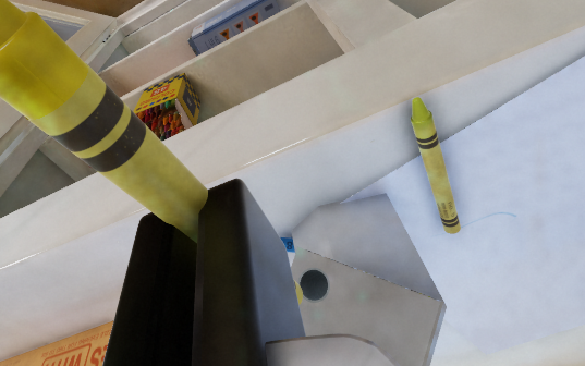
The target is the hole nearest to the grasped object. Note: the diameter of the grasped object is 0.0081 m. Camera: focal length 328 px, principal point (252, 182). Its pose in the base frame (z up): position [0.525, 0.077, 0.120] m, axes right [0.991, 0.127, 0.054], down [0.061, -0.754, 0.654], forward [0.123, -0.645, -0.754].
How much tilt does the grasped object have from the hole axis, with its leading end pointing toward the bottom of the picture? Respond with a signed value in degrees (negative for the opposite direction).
12.9

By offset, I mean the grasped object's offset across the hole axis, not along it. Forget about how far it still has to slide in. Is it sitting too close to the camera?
No

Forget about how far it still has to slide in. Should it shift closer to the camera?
Yes

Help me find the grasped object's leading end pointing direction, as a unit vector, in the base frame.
[0.52, -0.83, -0.19]

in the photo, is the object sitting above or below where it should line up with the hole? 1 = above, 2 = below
2

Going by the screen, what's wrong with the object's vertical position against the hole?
It's low

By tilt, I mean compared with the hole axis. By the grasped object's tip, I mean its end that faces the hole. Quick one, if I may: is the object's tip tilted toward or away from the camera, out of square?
Away

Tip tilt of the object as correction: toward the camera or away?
As correction, the tip should be tilted 3.3° toward the camera.

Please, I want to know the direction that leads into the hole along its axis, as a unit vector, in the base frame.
[0.61, -0.71, -0.36]

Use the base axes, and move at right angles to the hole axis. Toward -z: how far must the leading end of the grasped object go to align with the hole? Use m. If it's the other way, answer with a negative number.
0.003

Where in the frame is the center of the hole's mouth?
(313, 284)

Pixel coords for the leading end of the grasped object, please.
(289, 296)

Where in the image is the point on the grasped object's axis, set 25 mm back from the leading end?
(253, 264)

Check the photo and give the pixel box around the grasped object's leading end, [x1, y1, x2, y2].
[275, 281, 303, 311]

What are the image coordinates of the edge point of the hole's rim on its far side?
(300, 282)

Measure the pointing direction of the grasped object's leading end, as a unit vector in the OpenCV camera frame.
[0.40, 0.53, 0.75]

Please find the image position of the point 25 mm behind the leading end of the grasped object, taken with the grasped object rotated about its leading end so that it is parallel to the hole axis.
(242, 289)

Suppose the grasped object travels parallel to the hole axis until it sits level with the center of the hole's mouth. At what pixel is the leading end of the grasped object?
(309, 298)

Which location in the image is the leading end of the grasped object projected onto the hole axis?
(294, 280)
